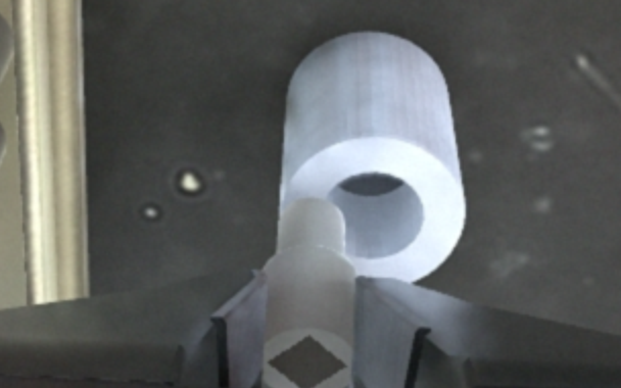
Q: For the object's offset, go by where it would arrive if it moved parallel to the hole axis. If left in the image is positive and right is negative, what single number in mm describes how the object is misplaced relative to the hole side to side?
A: +8 mm
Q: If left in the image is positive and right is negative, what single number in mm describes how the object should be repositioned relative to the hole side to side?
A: -8 mm
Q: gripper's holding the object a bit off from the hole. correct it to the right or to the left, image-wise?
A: to the right
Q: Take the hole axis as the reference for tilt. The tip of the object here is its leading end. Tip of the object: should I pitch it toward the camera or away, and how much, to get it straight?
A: Away, 6°
